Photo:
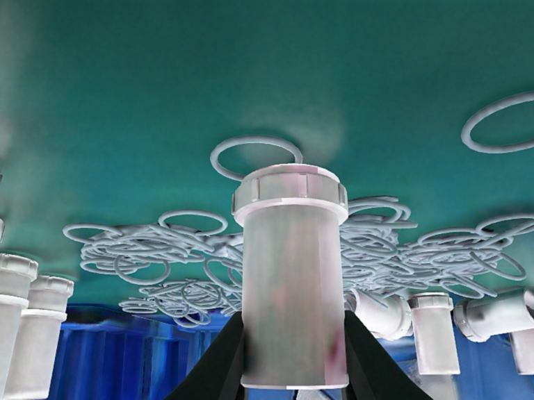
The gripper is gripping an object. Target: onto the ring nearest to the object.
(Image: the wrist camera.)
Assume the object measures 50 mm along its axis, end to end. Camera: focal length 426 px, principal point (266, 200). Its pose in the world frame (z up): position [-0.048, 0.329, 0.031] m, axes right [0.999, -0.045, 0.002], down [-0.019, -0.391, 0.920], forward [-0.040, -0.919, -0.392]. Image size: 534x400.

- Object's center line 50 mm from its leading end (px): (294, 384)

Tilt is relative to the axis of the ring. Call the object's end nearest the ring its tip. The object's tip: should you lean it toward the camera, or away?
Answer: away

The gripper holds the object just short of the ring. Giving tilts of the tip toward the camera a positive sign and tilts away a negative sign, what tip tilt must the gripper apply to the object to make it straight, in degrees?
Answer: -2.4°
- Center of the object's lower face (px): (290, 183)

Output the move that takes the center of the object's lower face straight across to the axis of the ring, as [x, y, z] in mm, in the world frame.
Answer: [-8.8, 5.8, 0.0]
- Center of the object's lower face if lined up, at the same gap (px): (256, 174)

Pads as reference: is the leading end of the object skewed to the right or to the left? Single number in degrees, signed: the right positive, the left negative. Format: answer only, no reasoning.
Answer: -0.1

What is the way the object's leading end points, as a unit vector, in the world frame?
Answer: [0.00, 0.04, -1.00]

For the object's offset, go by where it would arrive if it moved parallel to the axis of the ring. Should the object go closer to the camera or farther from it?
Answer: Closer

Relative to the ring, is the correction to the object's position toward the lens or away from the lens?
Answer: Toward the lens

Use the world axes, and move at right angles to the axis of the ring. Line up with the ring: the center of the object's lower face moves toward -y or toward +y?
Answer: +y
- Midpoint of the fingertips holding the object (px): (293, 329)
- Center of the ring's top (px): (256, 163)
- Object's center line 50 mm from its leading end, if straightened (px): (295, 384)
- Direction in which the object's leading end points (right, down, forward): [0.00, -0.94, 0.35]
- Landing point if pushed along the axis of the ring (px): (289, 172)
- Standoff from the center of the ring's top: 3.3 mm
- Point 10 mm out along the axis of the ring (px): (256, 198)

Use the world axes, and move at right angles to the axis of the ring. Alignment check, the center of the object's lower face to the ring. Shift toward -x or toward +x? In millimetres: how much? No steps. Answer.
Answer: -x, 8.8 mm
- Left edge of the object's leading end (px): (240, 183)
